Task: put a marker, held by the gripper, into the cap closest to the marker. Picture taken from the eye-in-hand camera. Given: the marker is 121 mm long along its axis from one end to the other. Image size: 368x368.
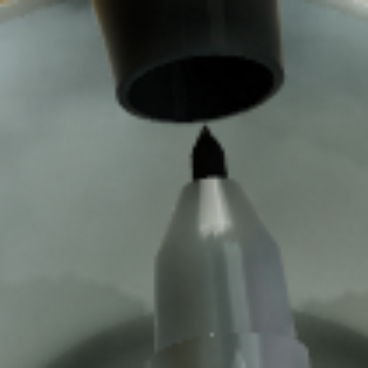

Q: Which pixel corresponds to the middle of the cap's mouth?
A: (201, 88)

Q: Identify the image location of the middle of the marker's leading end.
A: (204, 123)

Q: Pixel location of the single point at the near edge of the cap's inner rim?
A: (197, 54)

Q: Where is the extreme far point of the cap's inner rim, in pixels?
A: (204, 119)

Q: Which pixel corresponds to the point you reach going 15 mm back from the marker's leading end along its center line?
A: (218, 269)

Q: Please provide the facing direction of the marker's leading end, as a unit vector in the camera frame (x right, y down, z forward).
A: [-0.09, -0.95, 0.28]

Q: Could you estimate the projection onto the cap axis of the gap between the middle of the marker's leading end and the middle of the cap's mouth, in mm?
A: 2.9

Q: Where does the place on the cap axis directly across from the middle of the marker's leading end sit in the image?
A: (204, 116)

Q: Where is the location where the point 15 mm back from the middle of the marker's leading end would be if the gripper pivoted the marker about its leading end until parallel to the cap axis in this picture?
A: (221, 271)

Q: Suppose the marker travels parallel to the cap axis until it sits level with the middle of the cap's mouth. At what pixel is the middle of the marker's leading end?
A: (201, 95)
